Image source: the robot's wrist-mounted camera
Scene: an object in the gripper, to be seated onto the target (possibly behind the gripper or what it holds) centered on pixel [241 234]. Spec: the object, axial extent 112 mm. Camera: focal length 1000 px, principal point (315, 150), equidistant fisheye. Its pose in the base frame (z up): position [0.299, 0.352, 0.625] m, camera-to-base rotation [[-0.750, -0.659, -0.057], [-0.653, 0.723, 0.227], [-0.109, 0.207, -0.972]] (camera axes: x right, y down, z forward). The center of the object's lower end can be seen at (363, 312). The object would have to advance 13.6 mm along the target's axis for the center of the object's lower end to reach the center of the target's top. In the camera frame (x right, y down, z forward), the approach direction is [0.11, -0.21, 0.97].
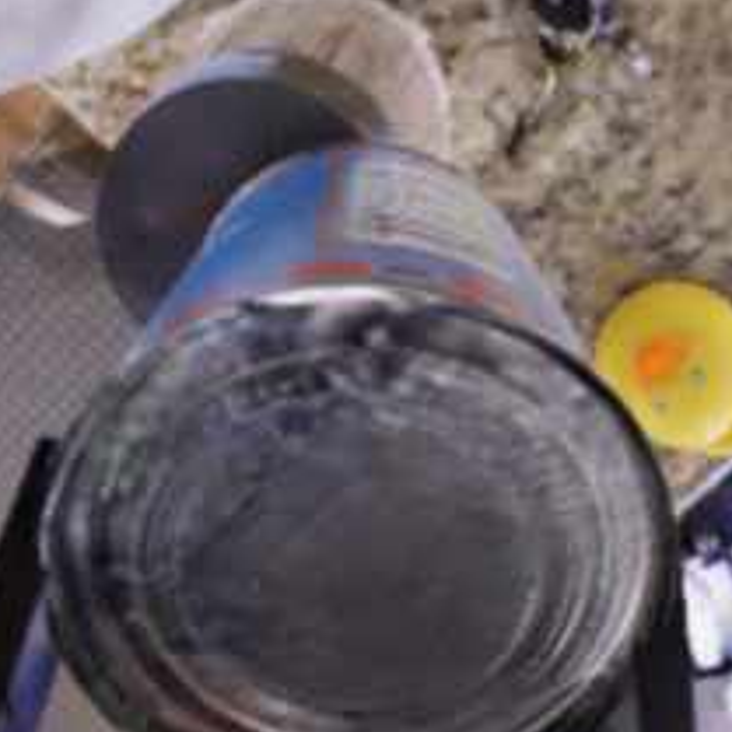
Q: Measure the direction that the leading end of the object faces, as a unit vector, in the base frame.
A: [-0.01, 0.09, -1.00]
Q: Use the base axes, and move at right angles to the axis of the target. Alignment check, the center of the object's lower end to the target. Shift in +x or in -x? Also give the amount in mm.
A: 30.2 mm +x
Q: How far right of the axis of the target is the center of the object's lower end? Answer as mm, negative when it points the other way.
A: +31.5
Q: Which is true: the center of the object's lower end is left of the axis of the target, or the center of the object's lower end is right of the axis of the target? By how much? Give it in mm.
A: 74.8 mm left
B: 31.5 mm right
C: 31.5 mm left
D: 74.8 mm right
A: B
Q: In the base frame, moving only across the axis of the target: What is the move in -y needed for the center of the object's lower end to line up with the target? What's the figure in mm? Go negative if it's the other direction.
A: -9.4
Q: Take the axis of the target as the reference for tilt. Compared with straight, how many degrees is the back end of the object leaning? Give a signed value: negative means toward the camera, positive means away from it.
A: -5°
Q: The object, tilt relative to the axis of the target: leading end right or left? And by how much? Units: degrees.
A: 2° left
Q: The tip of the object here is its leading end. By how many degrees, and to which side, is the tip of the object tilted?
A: 2° to the left
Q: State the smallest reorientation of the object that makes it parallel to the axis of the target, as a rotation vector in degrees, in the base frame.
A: [-5, 0, 0]
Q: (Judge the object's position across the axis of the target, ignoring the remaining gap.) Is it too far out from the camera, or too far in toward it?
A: Too far out from the camera, 2.2 mm.
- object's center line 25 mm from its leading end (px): (362, 350)
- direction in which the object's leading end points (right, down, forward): [0.05, -0.14, 0.99]
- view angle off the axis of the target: 20°
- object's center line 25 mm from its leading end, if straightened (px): (354, 358)
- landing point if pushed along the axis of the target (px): (366, 290)
